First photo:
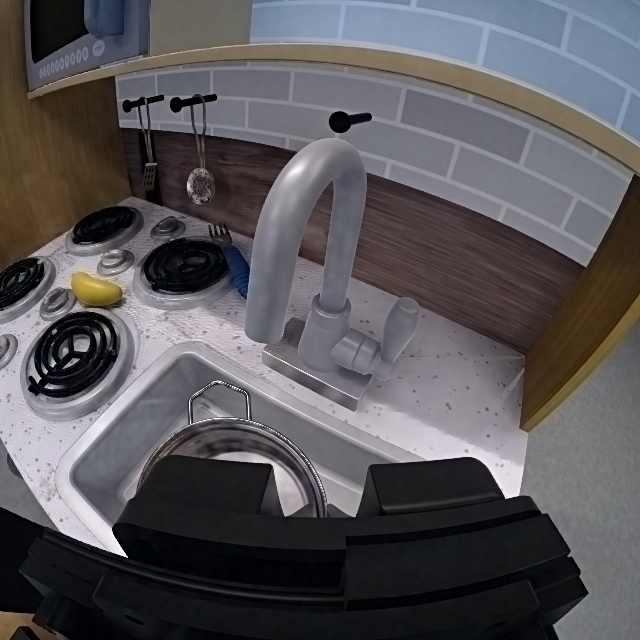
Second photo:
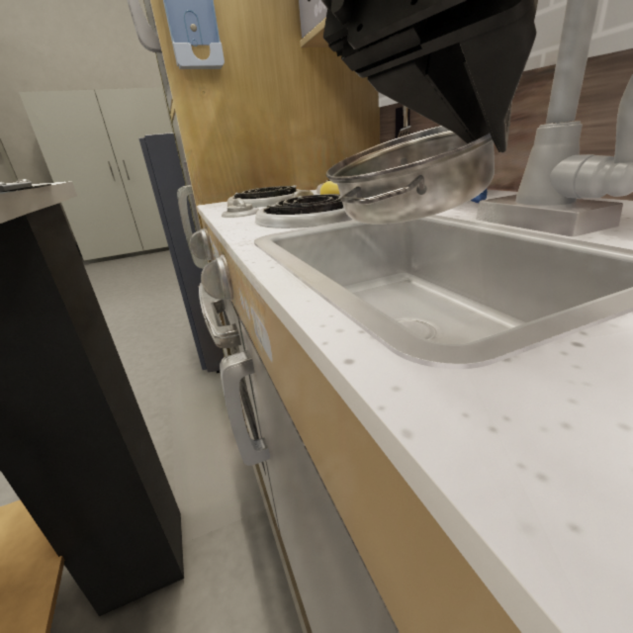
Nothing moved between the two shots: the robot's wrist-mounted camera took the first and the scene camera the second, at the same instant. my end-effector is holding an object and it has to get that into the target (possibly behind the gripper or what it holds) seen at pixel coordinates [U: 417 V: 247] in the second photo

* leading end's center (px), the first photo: (238, 512)
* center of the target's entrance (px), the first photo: (237, 492)
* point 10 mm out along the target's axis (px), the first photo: (235, 488)
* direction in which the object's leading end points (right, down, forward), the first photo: [0.01, 0.55, 0.84]
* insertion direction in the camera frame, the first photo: [-0.10, 0.70, 0.70]
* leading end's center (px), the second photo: (415, 199)
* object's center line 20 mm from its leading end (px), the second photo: (410, 166)
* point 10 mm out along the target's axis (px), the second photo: (417, 234)
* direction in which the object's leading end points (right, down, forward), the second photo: [0.30, 0.82, 0.49]
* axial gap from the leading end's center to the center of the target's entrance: 37.3 mm
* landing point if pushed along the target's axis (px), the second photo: (413, 257)
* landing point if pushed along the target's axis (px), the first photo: (245, 523)
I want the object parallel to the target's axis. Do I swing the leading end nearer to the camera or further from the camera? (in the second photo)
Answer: nearer
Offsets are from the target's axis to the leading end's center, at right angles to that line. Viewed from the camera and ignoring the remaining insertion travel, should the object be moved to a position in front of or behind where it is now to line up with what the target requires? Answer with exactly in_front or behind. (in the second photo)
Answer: behind
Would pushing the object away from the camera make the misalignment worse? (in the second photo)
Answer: No
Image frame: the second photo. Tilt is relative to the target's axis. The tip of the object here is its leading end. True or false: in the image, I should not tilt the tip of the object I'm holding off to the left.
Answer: False
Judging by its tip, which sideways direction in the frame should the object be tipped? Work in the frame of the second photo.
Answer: Left
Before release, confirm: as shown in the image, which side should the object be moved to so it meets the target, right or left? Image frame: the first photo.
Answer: Left
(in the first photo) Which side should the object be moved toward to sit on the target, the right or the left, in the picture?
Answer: left
